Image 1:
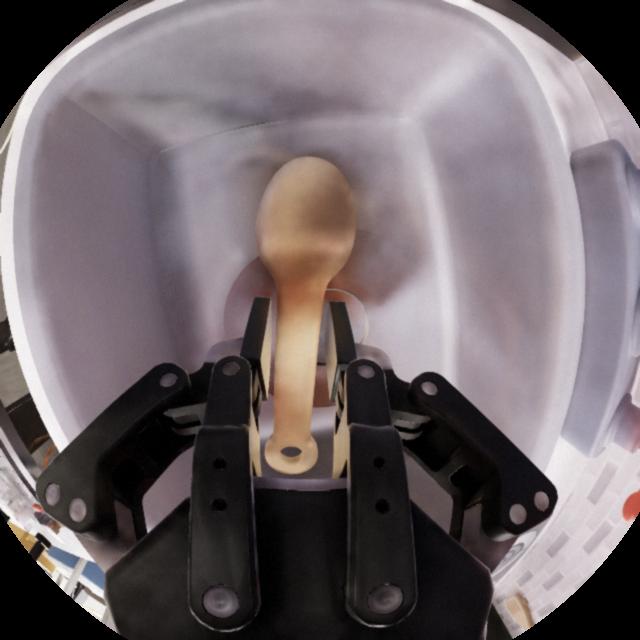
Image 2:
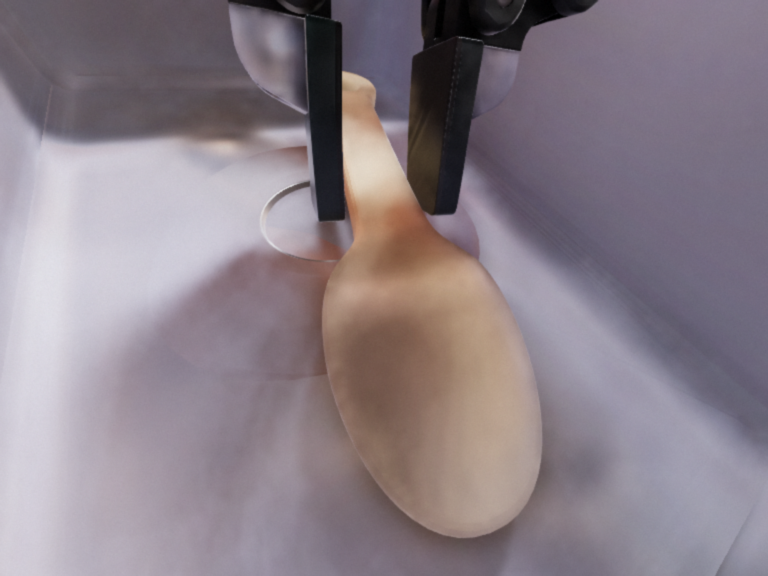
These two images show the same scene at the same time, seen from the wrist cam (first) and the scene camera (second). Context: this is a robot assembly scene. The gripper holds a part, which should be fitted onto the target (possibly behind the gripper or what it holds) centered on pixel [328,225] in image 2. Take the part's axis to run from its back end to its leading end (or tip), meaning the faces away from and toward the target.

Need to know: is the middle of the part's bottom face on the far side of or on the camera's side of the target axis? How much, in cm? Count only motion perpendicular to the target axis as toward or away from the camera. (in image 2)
far side, 1.06 cm
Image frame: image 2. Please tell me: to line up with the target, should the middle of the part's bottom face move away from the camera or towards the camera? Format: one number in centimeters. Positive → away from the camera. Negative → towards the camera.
-1.06
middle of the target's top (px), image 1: [331, 317]
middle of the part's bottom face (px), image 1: [292, 330]
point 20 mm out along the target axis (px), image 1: [338, 326]
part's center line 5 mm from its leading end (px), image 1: [292, 332]
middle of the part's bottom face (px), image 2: [381, 203]
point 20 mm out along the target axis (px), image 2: [327, 161]
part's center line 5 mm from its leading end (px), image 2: [383, 189]
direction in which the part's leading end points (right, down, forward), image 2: [-0.15, 0.56, 0.81]
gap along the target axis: 0.23 cm
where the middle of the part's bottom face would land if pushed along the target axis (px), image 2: [380, 208]
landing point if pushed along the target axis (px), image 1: [292, 328]
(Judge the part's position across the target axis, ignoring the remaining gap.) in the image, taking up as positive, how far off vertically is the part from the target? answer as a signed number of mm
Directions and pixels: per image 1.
-5.2 mm
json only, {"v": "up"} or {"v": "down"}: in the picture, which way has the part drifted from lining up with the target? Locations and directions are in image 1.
{"v": "down"}
